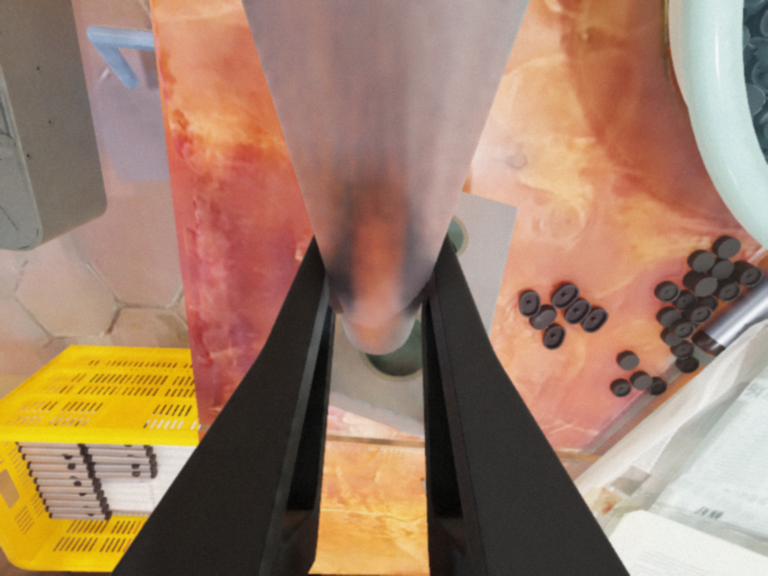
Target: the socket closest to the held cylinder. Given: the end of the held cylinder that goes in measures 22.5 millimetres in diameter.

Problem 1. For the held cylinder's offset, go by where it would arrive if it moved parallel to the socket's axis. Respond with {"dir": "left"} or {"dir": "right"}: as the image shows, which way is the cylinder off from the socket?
{"dir": "left"}
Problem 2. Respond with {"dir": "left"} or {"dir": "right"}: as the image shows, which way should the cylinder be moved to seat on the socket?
{"dir": "right"}
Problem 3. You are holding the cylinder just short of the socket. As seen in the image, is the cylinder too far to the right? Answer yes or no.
No
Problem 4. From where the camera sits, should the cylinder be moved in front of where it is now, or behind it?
behind
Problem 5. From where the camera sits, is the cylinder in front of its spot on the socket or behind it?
in front
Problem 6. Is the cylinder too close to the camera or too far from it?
Too close
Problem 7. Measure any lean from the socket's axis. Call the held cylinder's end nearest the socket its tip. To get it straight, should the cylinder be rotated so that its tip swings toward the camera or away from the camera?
Toward the camera
